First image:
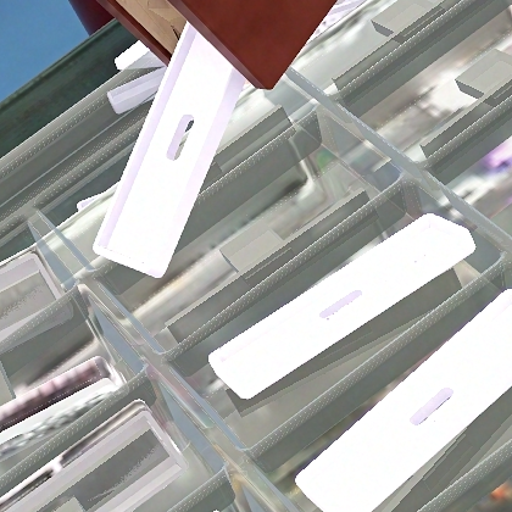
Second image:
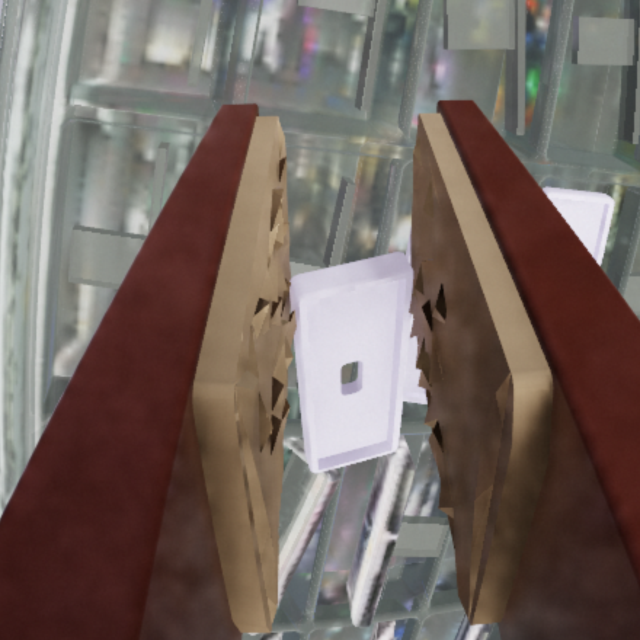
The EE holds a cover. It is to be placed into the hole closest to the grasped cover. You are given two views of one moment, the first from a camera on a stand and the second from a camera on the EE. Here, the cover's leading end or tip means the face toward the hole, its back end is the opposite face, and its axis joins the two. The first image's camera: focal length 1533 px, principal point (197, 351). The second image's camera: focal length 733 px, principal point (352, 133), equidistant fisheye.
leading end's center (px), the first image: (188, 141)
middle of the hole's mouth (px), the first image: (244, 227)
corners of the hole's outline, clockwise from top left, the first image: (95, 278), (322, 109), (403, 173), (159, 355)
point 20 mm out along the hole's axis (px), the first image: (187, 124)
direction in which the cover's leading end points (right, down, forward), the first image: [0.64, 0.26, 0.72]
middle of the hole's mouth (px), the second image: (295, 296)
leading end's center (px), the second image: (347, 367)
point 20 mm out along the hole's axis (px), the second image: (339, 361)
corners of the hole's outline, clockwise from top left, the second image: (240, 139), (393, 158), (344, 425), (203, 424)
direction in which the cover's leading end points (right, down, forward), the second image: [-0.31, -0.56, 0.77]
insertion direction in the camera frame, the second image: [-0.31, -0.16, 0.94]
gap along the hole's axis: 19 mm
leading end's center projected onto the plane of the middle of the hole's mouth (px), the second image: (305, 306)
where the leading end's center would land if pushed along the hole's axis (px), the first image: (242, 237)

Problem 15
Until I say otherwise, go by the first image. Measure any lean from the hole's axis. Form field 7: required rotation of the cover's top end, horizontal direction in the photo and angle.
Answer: Right, 23°

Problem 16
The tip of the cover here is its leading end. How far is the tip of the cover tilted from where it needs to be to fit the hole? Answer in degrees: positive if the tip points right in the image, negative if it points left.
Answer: +23°

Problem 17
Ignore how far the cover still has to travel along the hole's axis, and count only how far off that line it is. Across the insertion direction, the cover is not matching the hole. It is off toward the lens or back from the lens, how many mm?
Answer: Toward the lens, 2 mm.

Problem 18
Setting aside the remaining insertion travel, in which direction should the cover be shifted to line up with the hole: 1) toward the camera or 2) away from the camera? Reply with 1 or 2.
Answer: 2

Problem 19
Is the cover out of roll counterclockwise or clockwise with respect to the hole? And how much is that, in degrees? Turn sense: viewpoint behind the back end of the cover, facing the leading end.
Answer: 18 degrees counterclockwise

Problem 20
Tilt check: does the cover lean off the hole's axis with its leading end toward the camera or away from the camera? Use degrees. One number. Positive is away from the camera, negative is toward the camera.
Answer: 11

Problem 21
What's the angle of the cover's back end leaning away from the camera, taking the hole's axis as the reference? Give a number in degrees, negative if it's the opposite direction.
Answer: -11
